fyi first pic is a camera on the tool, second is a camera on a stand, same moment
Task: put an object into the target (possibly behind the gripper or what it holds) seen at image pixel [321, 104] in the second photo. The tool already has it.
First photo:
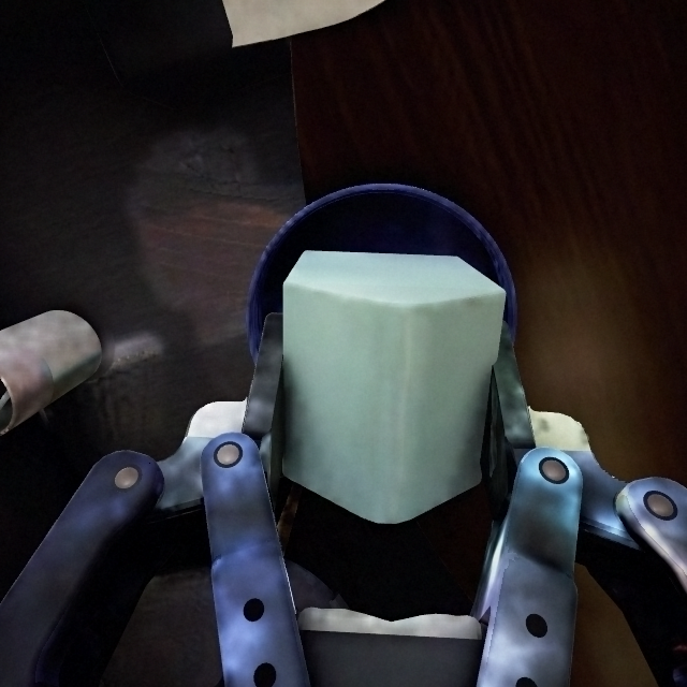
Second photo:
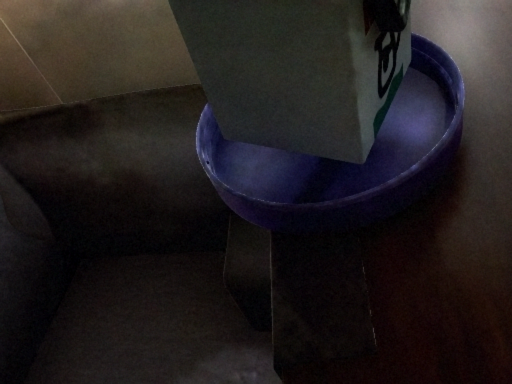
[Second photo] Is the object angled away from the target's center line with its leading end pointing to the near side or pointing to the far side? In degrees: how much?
2 deg to the far side

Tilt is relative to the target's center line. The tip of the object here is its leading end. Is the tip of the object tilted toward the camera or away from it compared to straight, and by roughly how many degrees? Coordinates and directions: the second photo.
Away from the camera, 2°

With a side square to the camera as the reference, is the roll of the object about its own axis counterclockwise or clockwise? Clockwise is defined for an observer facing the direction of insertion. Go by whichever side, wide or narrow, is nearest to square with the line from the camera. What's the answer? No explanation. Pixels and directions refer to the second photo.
Clockwise

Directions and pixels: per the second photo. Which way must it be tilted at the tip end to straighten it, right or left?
right

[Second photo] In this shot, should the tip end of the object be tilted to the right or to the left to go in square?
It should be tilted to the right.

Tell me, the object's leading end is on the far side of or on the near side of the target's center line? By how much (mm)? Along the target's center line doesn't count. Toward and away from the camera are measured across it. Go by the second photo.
0.1 mm to the far side

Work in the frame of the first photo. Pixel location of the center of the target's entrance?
x=378, y=325

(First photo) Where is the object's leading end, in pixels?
x=376, y=327

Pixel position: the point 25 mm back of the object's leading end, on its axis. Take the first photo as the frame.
x=380, y=350

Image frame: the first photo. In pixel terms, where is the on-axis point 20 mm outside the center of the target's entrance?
x=377, y=342

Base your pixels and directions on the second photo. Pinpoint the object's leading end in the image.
x=318, y=100

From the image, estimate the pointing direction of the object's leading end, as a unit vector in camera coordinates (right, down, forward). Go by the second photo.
[0.24, 0.62, 0.75]

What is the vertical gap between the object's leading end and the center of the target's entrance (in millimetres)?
2.1

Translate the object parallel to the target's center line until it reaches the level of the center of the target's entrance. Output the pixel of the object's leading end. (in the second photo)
x=319, y=104

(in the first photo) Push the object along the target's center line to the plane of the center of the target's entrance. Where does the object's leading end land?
x=376, y=325

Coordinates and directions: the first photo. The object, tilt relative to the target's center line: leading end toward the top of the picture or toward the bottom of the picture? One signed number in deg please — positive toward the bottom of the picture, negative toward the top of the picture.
0

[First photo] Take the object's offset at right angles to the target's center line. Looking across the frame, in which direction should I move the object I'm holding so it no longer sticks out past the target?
To the right.
